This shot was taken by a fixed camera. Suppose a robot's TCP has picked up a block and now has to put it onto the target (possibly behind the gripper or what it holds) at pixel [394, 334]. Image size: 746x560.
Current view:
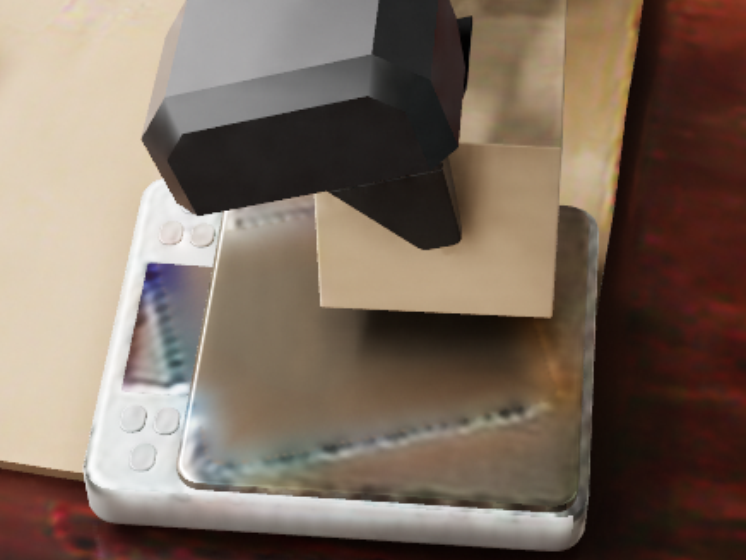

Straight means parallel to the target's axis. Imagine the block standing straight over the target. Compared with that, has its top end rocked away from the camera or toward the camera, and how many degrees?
Away from the camera, 4.3 degrees.

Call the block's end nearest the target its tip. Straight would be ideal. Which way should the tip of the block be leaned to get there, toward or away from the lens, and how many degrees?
Away from the lens, 4.3°

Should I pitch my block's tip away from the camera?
Yes.

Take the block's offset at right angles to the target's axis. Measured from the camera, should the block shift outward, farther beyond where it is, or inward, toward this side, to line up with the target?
Inward

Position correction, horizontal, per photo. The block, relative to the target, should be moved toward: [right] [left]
Left

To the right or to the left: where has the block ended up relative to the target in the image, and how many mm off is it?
To the right, 12.5 mm
